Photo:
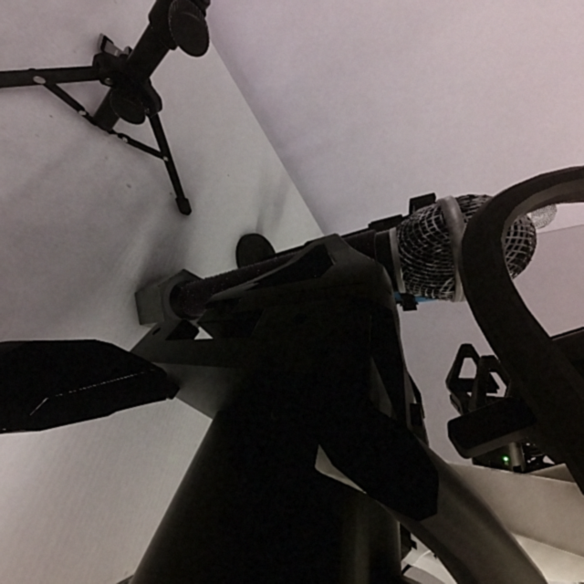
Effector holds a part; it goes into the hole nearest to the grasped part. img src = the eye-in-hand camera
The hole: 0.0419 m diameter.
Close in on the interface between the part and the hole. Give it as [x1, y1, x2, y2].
[140, 250, 240, 350]
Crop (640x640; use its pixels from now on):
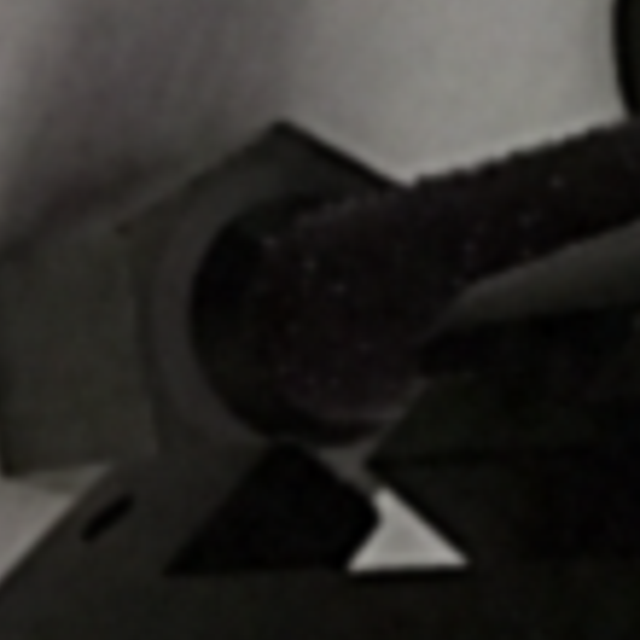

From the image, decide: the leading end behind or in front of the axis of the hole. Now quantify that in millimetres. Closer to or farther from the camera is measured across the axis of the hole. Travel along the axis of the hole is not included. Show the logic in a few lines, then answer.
Leading end at [350, 314], hole at [322, 320]
Gap along the axis ≈ 2.6 mm
Pushed straight in, it lands at [340, 316]
Its miss has a component of 18.5 px away from the viewer
Scale that way ≈ 5.68 px/mm
Offset = 18.5 / 5.68 = 3.3 mm
Final answer: 3.3 mm behind

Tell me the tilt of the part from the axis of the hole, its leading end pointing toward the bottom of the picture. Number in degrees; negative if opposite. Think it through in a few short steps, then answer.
Leading end at [350, 314]
20 mm back along its center line: [426, 299]
If it were straight, that would be at [428, 298]
The difference has a component of 1.1 px toward the bottom of the picture
At about 6.44 px/mm, that's 1.1 / 6.44 = 0.2 mm
Its tail end leans asin(0.2 / 20) = 1° that way, so its leading end points toward the top of the picture
Final answer: -1
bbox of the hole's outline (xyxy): [189, 193, 433, 449]
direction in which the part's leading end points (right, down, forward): [-0.85, 0.13, 0.51]
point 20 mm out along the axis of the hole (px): [400, 304]
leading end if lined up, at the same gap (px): [331, 318]
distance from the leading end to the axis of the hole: 3.3 mm
